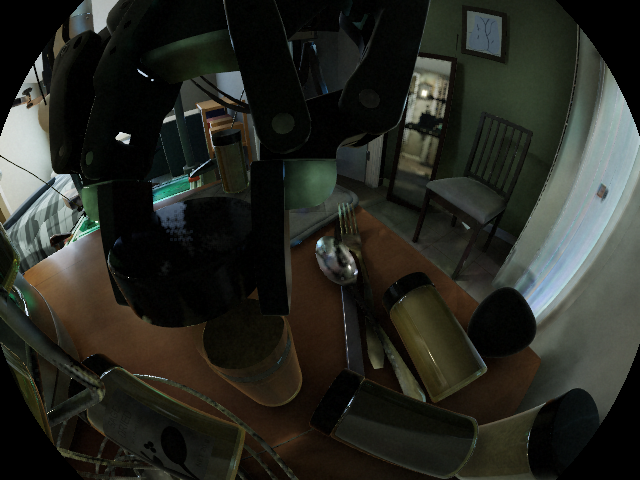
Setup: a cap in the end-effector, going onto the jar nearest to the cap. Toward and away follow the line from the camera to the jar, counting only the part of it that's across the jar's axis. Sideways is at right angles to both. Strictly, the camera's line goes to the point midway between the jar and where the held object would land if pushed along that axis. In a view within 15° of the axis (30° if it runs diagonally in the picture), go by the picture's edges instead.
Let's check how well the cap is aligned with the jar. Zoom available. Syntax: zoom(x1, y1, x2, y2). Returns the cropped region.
zoom(70, 150, 350, 430)
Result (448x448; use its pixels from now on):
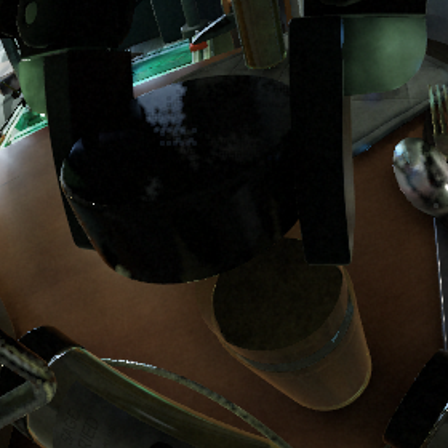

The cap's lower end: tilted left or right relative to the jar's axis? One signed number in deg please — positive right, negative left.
-7

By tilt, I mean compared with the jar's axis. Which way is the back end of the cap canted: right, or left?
It's canted right.

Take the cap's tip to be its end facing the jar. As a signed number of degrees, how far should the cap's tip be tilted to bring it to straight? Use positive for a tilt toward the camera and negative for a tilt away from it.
-8°

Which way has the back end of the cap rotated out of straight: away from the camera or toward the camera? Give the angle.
Away from the camera, 8°

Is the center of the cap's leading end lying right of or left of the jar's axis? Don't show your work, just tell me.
left

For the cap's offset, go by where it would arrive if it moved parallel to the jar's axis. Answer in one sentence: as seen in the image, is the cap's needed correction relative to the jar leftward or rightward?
Its needed correction is rightward.

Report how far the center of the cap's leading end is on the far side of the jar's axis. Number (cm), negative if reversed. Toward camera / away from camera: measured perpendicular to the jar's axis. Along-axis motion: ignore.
0.0

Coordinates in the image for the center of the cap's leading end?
(198,189)

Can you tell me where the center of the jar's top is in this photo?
(274,292)

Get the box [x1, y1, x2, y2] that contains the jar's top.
[212, 237, 342, 356]

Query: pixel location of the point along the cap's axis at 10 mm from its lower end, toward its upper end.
(182,141)

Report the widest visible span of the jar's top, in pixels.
132 px

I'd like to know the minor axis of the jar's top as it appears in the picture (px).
117 px

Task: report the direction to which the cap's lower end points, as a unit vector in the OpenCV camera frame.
[-0.01, 0.86, 0.52]

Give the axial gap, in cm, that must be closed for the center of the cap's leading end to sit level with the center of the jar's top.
4.5 cm

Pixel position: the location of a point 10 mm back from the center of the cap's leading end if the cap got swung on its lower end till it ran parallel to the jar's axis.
(177,148)

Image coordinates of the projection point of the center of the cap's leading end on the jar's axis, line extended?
(213,179)

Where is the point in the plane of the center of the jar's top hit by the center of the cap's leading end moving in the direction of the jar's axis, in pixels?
(264,299)
